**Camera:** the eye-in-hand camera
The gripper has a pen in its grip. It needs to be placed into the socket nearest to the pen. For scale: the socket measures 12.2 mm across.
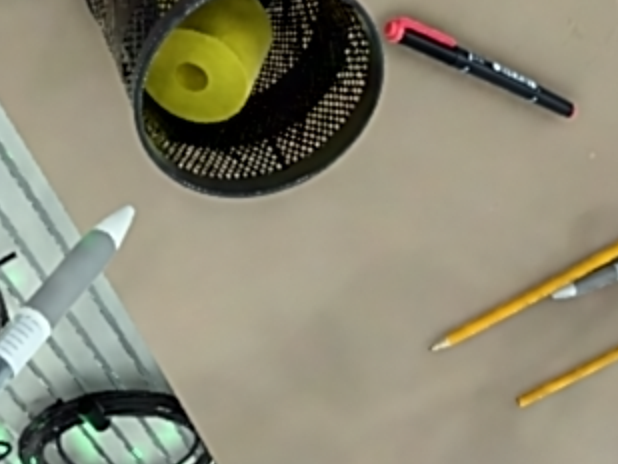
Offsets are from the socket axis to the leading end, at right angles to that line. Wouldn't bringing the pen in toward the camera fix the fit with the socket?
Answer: Yes

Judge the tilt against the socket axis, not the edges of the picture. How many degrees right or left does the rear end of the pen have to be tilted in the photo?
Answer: 9° right.

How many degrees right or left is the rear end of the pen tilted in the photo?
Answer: 9° left.

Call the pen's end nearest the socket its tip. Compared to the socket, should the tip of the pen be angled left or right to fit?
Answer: Left.

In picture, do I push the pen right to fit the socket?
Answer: No

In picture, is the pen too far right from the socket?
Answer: Yes
